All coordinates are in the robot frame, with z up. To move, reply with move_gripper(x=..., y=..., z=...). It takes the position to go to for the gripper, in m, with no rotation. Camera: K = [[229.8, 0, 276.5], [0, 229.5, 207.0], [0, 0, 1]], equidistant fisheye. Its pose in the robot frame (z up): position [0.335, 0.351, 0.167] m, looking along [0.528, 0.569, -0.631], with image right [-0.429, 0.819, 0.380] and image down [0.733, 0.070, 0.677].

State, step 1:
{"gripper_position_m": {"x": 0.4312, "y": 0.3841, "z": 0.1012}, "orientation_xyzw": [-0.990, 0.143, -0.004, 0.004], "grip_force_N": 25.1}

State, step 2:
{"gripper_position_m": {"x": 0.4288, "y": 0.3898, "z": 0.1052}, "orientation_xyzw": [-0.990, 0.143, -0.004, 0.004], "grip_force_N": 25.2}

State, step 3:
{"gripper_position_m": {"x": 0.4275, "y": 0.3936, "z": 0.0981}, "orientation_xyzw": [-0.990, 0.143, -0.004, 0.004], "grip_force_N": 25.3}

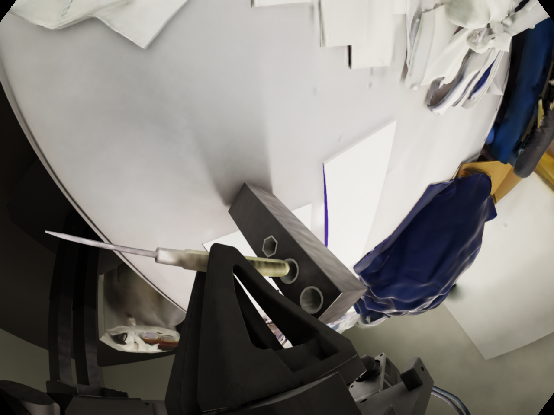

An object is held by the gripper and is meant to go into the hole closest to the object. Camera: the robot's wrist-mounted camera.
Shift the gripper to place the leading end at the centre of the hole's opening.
move_gripper(x=0.4314, y=0.3985, z=0.0980)

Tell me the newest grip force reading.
25.3 N
